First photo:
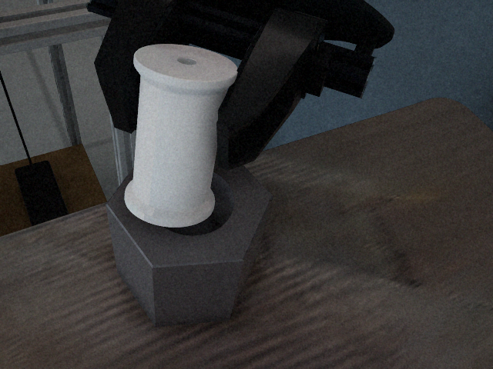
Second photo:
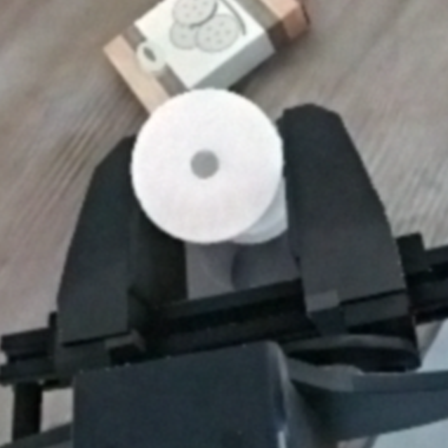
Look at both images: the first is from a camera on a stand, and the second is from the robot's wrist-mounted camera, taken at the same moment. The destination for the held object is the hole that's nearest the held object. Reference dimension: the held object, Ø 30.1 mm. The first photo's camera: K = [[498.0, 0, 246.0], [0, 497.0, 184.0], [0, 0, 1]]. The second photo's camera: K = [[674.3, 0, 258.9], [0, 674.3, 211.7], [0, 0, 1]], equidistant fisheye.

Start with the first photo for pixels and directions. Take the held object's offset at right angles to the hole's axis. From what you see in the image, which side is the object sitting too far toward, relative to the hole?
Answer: The left

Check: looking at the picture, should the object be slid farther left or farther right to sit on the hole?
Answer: Farther right

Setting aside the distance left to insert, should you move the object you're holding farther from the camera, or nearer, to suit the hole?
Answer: Farther

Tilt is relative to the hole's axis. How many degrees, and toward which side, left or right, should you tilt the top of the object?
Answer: 4.9 degrees, left

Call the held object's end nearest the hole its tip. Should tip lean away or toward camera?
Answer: away
